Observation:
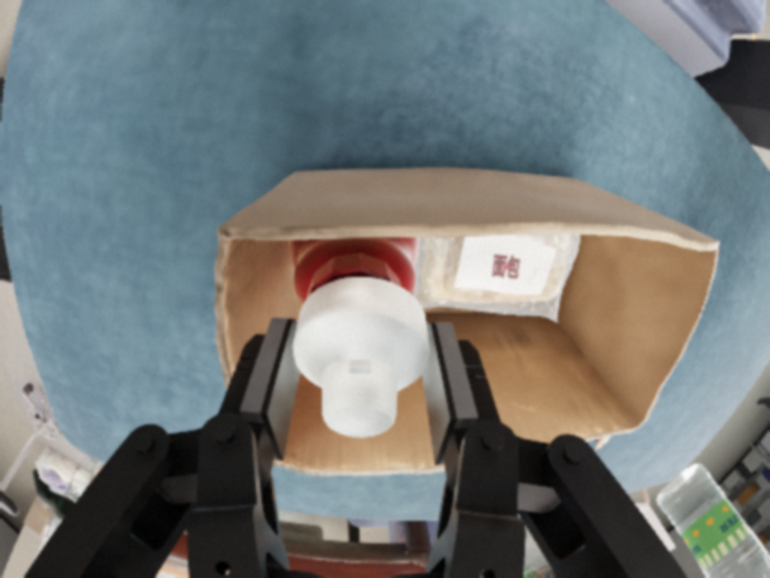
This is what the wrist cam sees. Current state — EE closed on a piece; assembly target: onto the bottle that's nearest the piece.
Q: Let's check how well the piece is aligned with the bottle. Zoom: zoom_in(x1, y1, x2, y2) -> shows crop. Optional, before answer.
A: zoom_in(200, 240, 490, 530)
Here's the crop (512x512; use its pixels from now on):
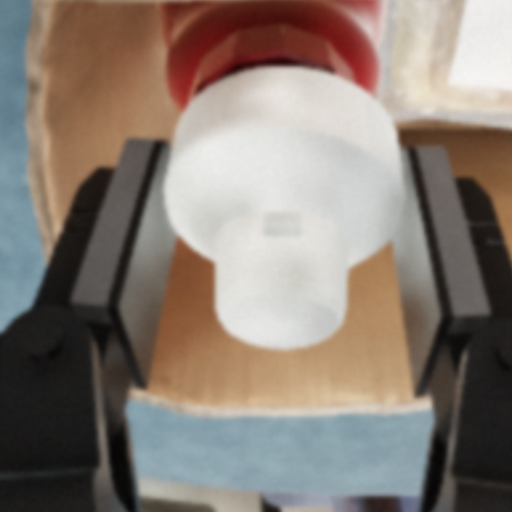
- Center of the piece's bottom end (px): [286, 152]
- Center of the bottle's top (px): [274, 134]
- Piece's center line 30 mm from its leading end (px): [281, 292]
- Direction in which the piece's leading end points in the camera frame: [-0.02, -0.65, 0.76]
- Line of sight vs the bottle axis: 31.1°
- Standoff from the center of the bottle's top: 6.3 mm
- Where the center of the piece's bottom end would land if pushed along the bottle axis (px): [285, 134]
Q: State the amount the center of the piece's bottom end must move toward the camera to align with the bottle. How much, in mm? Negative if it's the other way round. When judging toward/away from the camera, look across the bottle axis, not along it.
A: +0.2
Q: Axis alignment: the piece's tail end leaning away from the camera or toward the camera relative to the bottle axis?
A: Away
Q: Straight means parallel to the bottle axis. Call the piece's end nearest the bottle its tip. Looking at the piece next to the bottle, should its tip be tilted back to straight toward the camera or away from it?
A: Its tip should be tilted back away from the camera.
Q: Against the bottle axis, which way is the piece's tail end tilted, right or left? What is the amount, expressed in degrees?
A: Left, 3.8°
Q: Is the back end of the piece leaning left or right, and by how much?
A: Left, 3.8°
